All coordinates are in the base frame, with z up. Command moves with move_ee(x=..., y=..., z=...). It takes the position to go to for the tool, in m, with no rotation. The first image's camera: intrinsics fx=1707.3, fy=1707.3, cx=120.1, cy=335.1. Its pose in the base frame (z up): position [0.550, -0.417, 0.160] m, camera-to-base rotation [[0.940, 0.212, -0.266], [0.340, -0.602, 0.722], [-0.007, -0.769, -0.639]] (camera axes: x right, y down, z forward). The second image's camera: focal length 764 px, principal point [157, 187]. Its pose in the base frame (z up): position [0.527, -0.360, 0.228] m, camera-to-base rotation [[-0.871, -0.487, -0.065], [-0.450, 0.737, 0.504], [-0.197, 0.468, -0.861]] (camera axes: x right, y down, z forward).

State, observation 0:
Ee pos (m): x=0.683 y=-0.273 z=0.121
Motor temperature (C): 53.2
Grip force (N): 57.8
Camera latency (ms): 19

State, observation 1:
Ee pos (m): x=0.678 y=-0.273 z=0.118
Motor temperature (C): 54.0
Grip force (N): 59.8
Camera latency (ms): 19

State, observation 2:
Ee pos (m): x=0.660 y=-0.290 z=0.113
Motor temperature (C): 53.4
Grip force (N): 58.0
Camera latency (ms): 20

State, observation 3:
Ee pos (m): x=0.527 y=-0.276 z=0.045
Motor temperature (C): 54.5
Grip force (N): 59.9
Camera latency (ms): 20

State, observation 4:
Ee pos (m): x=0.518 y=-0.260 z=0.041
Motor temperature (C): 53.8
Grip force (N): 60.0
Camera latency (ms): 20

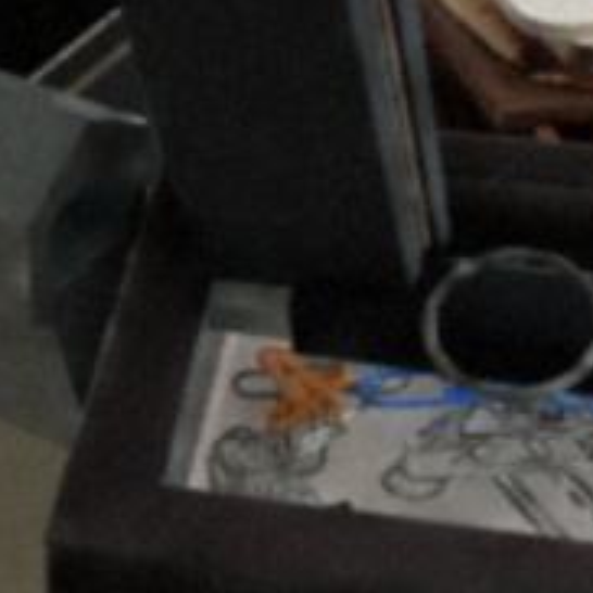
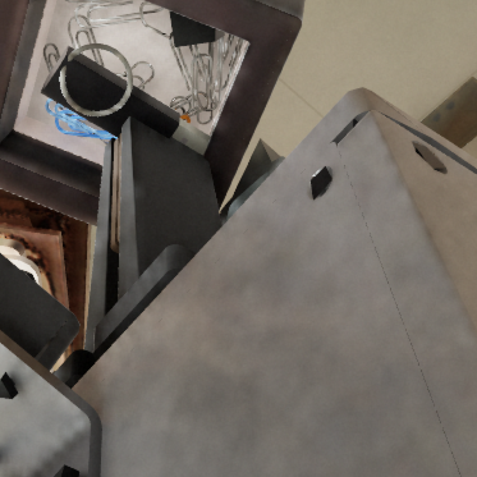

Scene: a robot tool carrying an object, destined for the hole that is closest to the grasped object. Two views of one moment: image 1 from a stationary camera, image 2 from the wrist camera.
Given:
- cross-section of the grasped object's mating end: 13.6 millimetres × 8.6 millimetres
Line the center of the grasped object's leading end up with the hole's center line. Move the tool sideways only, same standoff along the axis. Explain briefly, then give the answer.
Now at x=0.518 y=-0.260 z=0.041
Move by x=0.000 y=-0.002 z=0.004
x: 0.518 + 0.000 = 0.518
y: -0.260 - 0.002 = -0.262
z: 0.041 + 0.004 = 0.045
So: move_ee(x=0.518, y=-0.262, z=0.045)

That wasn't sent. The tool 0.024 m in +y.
move_ee(x=0.518, y=-0.236, z=0.041)
